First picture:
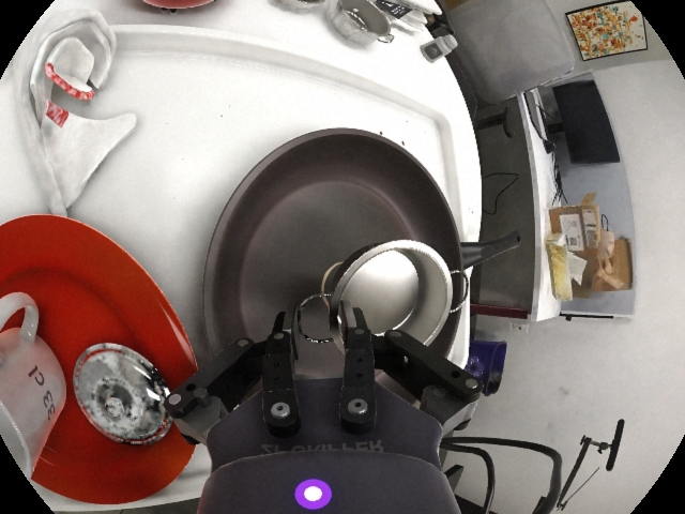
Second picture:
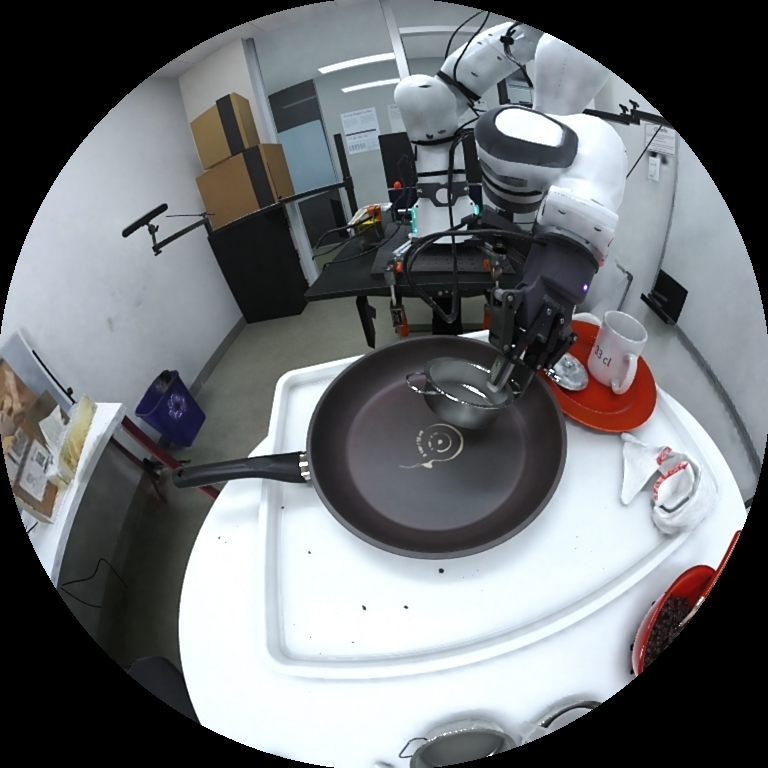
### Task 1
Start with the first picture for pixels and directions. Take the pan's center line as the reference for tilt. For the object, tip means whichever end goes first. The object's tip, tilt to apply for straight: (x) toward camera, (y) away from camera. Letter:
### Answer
x

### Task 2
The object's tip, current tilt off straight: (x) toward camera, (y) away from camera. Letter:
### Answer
y

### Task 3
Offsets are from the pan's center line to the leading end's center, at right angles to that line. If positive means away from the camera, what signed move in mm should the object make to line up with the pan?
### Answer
+27 mm

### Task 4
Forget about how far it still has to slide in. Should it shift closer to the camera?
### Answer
No

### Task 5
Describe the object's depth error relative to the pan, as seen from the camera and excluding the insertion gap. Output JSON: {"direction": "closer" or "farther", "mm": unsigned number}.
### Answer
{"direction": "closer", "mm": 27}

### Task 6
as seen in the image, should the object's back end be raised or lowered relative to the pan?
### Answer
it should be raised.

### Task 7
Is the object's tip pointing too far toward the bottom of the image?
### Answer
No
